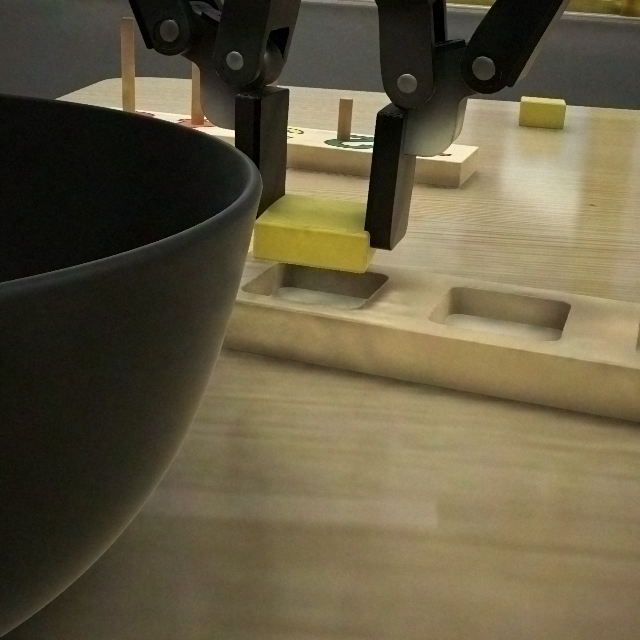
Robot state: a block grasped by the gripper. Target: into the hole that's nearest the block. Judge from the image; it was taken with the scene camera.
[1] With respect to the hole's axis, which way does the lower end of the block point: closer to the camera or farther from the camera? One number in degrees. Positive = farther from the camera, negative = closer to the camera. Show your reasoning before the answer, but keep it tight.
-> If it were straight, the block would be seen about 75° from end-on
It's seen about 72° from end-on
Its top leans 75 - 72 = 3° closer to the camera, so its lower end points farther from the camera
Answer: +3

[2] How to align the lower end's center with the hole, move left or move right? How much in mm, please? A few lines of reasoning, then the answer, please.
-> Lower end at (319, 250), hole at (317, 282)
Gap along the axis ≈ 9.4 mm
Pushed straight in, it lands at (317, 282)
Its miss has a component of 0.0 px right
Scale that way ≈ 3.6 px/mm
Offset = 0.0 / 3.6 = 0.0 mm
Answer: 0.0 mm

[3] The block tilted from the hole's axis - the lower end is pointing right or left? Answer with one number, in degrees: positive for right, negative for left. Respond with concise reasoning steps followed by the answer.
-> Lower end at (319, 250)
10 mm back along its center line: (322, 215)
If it were straight, that would be at (321, 214)
The difference has a component of 0.4 px right
At about 3.68 px/mm, that's 0.4 / 3.68 = 0.1 mm
Its top leans asin(0.1 / 10) = 1° that way, so its lower end points left
Answer: -1

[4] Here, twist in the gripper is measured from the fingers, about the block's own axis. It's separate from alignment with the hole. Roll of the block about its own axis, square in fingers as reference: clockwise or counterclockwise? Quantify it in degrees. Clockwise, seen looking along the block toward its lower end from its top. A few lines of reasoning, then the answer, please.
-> Across its lower end, its midline runs from (265, 243) to (374, 257)
Square in the fingers, that would run from (268, 241) to (372, 259)
So it's rolled about 7° counterclockwise
Answer: 7° counterclockwise

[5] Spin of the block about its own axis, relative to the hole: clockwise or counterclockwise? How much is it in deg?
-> 7° counterclockwise

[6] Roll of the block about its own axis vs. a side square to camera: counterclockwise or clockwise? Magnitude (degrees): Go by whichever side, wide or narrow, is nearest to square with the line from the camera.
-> 10° clockwise

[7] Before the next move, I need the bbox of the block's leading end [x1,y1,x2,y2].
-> [251, 228, 382, 275]

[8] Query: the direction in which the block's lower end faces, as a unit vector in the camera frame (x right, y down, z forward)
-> [-0.07, 0.93, 0.37]
